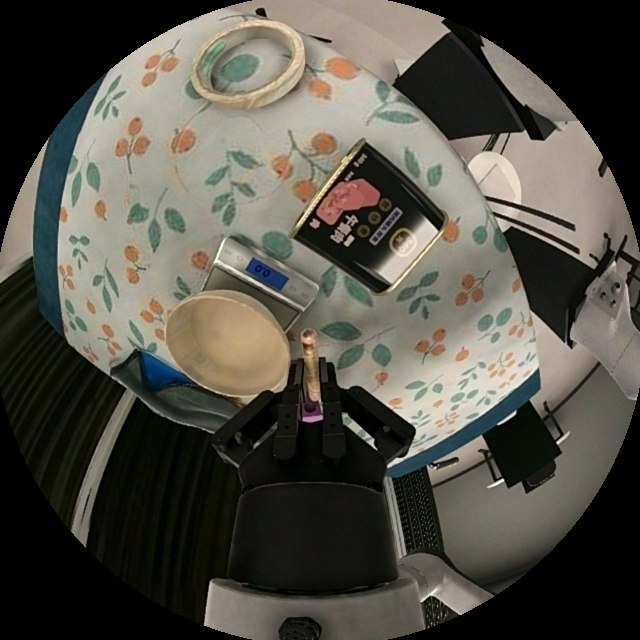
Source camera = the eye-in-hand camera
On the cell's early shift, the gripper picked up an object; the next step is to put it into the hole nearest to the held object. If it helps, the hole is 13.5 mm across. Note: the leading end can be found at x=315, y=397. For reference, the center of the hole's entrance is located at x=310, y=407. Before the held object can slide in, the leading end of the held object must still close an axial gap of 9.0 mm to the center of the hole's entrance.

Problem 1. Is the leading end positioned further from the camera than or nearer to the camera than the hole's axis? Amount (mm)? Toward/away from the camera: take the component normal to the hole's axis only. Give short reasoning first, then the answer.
Leading end at x=315, y=397, hole at x=310, y=407
Gap along the axis ≈ 9.0 mm
Pushed straight in, it lands at x=314, y=402
Its miss has a component of 5.7 px further from the camera
Scale that way ≈ 0.77 px/mm
Offset = 5.7 / 0.77 = 7.4 mm
=> Further, 7.4 mm
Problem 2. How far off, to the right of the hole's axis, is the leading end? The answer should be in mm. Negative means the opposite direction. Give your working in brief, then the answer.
Leading end at x=315, y=397, hole at x=310, y=407
Gap along the axis ≈ 9.0 mm
Pushed straight in, it lands at x=314, y=402
Its miss has a component of 4.0 px to the right
Scale that way ≈ 0.95 px/mm
Offset = 4.0 / 0.95 = 4.2 mm
=> +4.2
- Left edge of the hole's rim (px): x=303, y=406
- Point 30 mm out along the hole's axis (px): x=312, y=390
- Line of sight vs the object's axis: 36 degrees
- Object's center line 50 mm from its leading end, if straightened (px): x=321, y=364
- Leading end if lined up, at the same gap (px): x=310, y=402
